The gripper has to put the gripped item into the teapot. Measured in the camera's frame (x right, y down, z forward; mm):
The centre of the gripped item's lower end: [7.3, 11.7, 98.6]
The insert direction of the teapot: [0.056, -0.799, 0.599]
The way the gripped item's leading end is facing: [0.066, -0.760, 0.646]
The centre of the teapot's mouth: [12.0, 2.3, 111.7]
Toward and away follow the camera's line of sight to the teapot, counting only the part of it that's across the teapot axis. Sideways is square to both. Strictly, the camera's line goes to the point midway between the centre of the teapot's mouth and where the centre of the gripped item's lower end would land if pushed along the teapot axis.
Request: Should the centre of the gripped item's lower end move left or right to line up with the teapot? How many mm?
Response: Right, 3.5 mm

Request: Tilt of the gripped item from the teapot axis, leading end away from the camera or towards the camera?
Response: Away

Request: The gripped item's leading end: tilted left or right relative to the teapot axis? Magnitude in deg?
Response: Right, 0.3 deg

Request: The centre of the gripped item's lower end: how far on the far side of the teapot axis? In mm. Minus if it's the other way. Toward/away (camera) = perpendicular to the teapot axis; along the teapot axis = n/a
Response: -5.1
